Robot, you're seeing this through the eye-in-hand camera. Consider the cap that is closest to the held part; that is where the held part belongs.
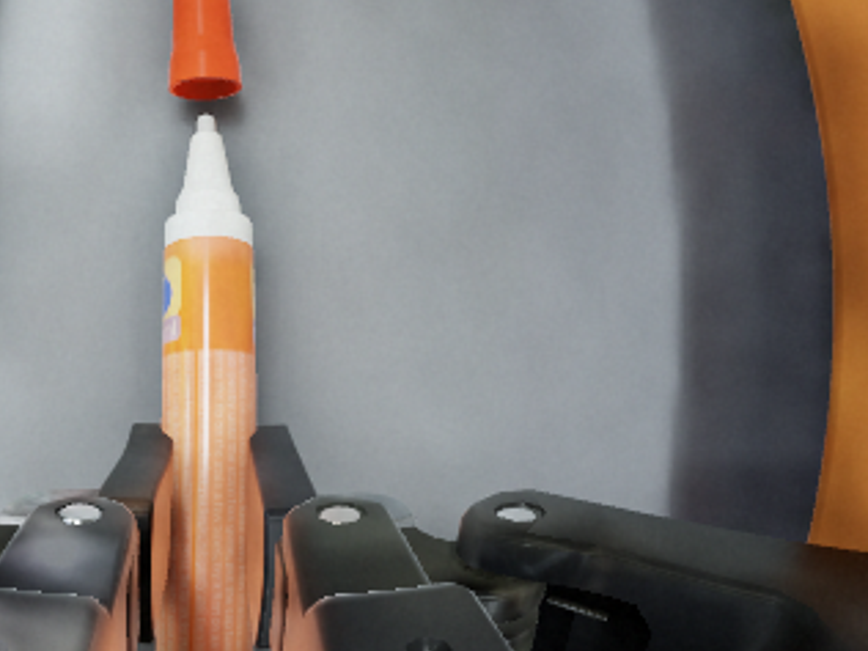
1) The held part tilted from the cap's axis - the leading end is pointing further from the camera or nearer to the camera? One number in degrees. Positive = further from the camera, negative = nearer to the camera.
16

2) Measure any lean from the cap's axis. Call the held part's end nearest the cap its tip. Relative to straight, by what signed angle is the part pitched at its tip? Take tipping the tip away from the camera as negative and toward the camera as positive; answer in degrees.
-16°

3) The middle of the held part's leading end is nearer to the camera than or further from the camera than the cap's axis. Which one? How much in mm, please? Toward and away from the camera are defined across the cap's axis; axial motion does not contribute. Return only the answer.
Further, 4.4 mm

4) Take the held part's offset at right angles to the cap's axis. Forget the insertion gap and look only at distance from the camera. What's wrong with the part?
Too far from the camera.

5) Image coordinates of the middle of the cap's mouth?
[205, 89]

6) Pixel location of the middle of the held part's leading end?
[206, 117]

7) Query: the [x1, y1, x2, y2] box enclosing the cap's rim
[173, 78, 237, 99]

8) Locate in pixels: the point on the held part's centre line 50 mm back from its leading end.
[209, 368]

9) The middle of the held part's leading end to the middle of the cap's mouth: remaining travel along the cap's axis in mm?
4.4 mm

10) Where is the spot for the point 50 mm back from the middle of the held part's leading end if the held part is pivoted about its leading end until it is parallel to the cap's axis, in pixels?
[213, 370]

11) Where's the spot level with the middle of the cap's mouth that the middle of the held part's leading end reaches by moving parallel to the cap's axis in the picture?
[205, 96]
